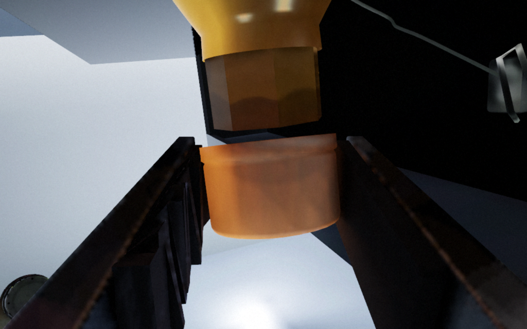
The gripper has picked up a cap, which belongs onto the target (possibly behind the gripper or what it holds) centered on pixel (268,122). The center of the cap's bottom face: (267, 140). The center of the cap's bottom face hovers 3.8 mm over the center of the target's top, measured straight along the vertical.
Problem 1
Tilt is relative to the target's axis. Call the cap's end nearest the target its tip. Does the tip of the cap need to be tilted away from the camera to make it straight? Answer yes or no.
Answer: no

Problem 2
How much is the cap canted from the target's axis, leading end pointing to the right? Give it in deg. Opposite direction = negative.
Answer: -0.4

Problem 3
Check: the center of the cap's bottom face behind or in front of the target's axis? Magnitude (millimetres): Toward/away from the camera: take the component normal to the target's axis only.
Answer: Hard to tell from this view: somewhere between 5.0 mm in front and 5.0 mm behind. I'd look again from closer, or from another side.

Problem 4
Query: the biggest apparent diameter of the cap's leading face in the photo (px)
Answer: 137 px

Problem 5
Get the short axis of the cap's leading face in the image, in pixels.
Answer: 3 px

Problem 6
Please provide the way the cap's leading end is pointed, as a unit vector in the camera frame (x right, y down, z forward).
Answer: [-0.11, -0.99, -0.06]

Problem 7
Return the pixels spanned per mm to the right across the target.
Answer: 4.3

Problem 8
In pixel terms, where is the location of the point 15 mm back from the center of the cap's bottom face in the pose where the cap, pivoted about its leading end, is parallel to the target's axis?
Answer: (273, 202)

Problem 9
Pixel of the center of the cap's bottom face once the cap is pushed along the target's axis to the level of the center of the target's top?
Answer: (265, 124)

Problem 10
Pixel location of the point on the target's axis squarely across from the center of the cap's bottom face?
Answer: (270, 138)

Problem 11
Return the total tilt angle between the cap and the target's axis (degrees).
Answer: 9.6 degrees
